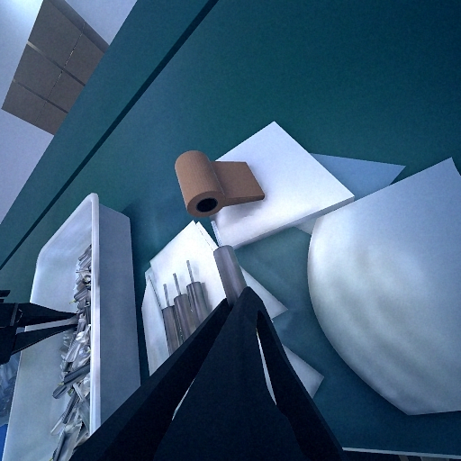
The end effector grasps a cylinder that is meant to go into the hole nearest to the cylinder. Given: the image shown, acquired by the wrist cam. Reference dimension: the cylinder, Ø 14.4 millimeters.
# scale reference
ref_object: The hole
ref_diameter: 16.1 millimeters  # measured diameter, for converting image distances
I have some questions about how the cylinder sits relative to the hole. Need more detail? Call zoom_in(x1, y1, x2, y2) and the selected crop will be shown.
zoom_in(170, 190, 270, 290)
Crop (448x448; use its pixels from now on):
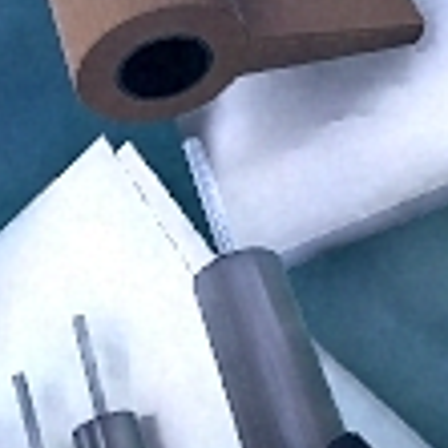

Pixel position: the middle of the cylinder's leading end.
(191, 142)

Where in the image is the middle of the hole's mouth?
(165, 69)

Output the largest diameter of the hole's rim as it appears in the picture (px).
89 px

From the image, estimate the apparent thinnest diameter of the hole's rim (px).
54 px

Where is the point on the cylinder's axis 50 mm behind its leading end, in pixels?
(284, 413)

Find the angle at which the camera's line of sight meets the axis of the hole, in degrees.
53°

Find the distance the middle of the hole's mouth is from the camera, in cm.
14.2 cm

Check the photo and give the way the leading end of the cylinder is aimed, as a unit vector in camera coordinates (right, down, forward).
[-0.32, -0.79, 0.52]

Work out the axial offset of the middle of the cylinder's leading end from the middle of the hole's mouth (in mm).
15.2 mm

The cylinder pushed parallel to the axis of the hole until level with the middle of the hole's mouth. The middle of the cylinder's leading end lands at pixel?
(167, 75)

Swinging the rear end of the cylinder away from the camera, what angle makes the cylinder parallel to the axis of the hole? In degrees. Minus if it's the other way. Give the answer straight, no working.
5

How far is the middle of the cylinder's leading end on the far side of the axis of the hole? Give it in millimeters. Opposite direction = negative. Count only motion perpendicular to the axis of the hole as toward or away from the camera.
2.2

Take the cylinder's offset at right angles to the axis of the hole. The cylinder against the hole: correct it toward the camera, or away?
toward the camera

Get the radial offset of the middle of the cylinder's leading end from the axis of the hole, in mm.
2.2 mm
